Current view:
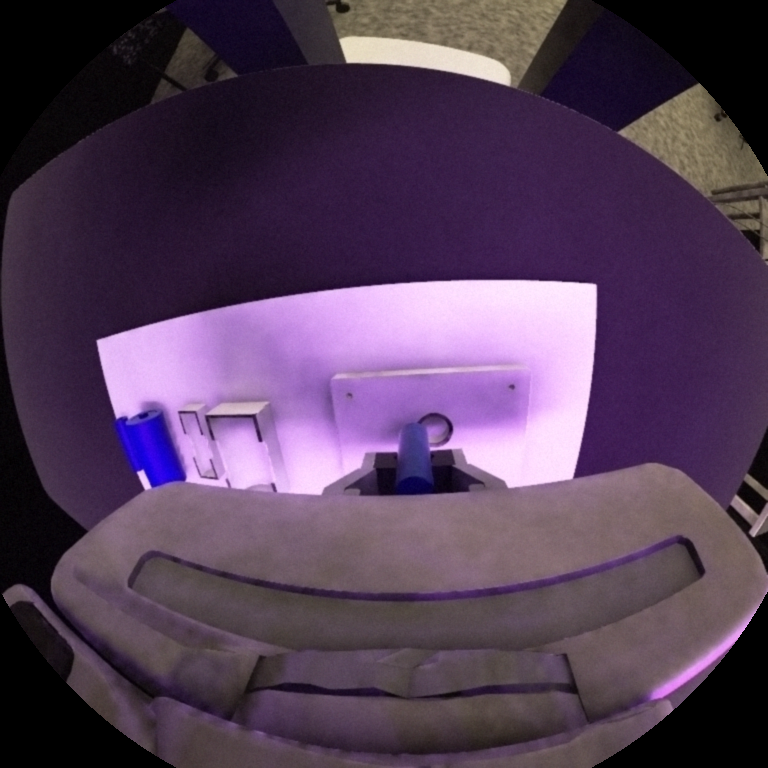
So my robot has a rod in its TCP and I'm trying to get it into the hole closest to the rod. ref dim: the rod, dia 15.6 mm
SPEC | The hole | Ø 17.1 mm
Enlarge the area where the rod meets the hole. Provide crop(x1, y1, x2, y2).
crop(330, 390, 460, 520)
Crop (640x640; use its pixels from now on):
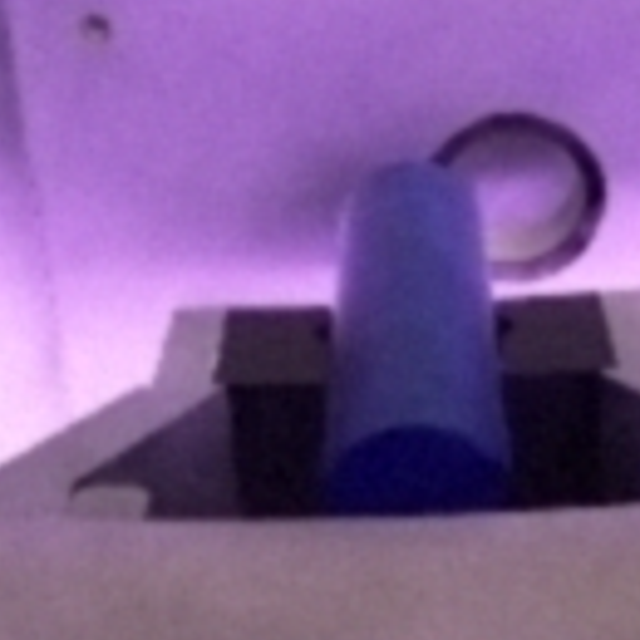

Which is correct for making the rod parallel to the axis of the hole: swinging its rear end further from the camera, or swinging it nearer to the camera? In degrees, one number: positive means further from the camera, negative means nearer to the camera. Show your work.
Leading end at (412, 223)
30 mm back along its center line: (415, 376)
If it were straight, that would be at (414, 375)
The difference has a component of 1.7 px further from the camera
At about 9.1 px/mm, that's 1.7 / 9.1 = 0.2 mm
Its rear end leans asin(0.2 / 30) = 0° that way
Answer: 0

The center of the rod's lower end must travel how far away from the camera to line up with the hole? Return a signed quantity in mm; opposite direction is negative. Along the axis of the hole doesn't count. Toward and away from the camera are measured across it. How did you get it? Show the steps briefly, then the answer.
Leading end at (412, 223), hole at (511, 200)
Gap along the axis ≈ 8.9 mm
Pushed straight in, it lands at (411, 187)
Its miss has a component of 22.7 px nearer to the camera
Scale that way ≈ 7.8 px/mm
Offset = 22.7 / 7.8 = 2.9 mm
Answer: 2.9

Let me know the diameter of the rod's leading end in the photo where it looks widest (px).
143

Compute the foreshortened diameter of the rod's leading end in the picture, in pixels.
125

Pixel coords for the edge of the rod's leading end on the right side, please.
(483, 216)

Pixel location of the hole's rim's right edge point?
(586, 192)

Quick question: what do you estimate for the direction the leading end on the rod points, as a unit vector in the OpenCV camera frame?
[0.08, -0.31, 0.95]

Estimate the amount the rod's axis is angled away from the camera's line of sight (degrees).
28

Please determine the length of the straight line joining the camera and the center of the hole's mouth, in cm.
17.1 cm
